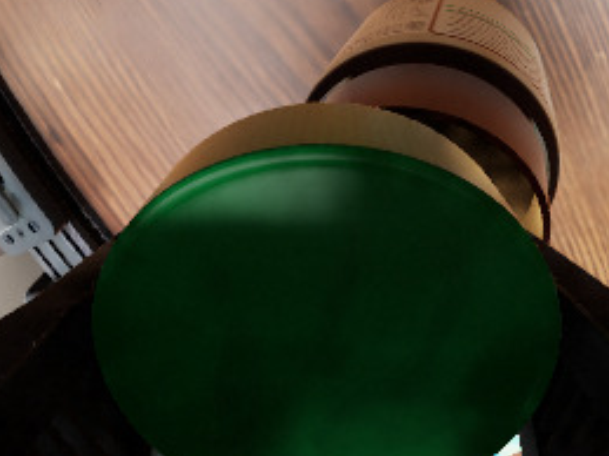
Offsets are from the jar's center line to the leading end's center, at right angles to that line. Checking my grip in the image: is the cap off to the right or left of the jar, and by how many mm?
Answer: Left, 10.7 mm
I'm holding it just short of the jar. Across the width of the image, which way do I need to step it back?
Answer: To the right.
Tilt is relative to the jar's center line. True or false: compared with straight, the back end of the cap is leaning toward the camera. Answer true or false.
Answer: true
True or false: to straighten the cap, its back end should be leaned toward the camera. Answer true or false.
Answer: false
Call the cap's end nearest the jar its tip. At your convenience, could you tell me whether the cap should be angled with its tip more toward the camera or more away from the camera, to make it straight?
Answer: Toward
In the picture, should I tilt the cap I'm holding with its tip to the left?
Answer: No
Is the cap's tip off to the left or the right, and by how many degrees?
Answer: The left, 12°
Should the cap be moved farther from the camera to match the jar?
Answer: Yes
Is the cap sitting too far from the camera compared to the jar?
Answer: No
